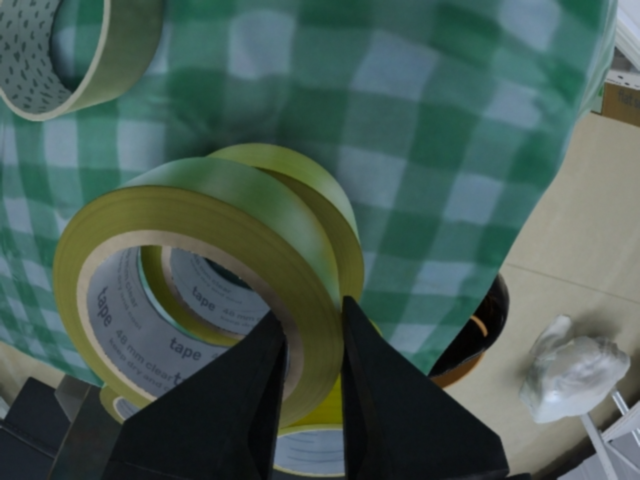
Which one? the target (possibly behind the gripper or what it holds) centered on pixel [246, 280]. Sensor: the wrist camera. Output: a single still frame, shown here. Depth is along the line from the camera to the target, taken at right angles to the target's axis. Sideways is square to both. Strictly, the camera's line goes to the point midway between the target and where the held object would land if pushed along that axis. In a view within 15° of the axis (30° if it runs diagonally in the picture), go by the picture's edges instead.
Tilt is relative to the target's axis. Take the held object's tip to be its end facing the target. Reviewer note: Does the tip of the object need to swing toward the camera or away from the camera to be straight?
The tip needs to swing 5° toward the camera.

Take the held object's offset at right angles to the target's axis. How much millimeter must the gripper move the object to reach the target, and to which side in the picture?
14.0 mm to the right

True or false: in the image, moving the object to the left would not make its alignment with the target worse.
False

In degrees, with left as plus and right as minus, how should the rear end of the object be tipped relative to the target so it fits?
-3°

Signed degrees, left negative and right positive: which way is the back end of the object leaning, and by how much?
-3°

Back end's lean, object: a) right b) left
b
